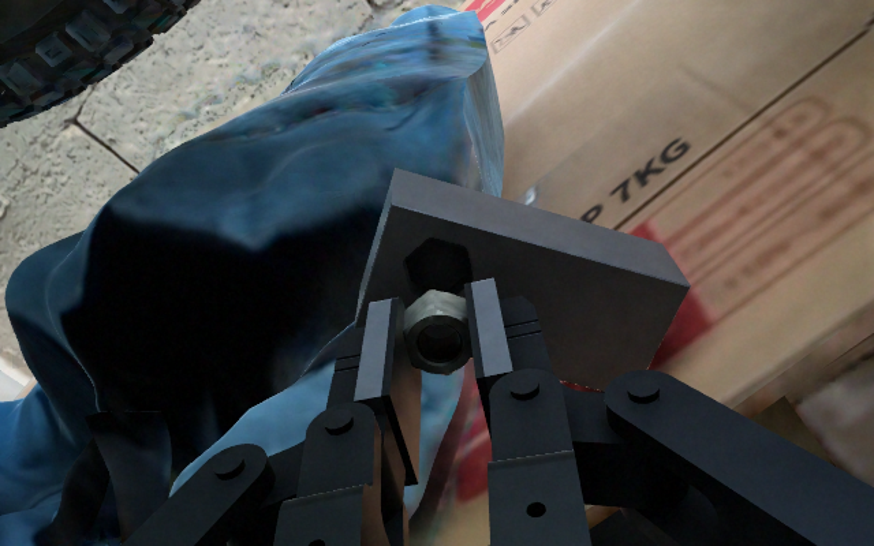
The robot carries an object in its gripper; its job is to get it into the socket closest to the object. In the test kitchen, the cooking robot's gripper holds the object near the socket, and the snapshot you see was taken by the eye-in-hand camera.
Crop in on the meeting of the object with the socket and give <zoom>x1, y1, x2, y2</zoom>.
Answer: <zoom>380, 180, 590, 390</zoom>
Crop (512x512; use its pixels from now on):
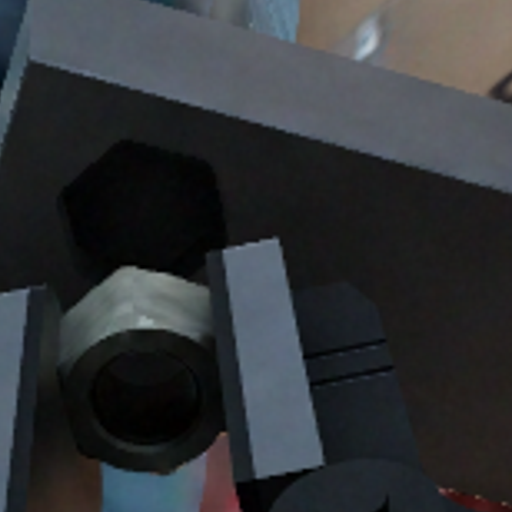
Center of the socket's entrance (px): (142, 220)
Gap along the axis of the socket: 28.5 mm
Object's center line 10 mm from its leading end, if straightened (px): (147, 400)
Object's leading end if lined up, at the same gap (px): (147, 359)
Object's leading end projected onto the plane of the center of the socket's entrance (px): (140, 205)
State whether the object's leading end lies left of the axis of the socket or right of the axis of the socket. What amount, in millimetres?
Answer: Left, 0.2 mm
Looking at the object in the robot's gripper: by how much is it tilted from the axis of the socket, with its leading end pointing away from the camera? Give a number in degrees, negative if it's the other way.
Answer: 3
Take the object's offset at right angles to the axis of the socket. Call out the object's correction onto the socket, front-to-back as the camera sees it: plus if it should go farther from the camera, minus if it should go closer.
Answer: +1.9 mm
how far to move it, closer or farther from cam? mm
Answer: farther, 1.9 mm
